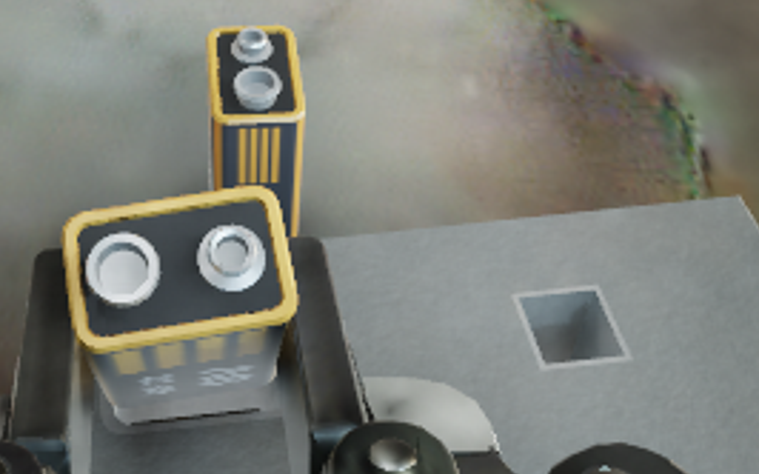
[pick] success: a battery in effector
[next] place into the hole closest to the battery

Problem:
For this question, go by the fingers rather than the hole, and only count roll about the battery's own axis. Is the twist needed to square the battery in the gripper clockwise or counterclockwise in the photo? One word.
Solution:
clockwise
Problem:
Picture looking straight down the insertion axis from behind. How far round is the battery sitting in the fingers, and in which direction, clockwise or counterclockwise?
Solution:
6.7° counterclockwise
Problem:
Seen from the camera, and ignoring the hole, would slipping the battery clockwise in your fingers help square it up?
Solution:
Yes
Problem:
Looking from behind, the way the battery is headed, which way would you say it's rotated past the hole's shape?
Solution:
Counterclockwise.
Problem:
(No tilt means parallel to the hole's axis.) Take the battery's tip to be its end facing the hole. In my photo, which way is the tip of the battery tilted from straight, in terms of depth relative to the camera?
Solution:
Away from the camera
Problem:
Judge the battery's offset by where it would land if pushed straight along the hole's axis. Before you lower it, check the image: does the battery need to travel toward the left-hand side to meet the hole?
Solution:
No
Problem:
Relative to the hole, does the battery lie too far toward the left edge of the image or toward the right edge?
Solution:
It lies too far toward the left edge.
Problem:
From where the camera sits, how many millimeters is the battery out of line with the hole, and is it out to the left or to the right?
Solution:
1.8 mm, to the left
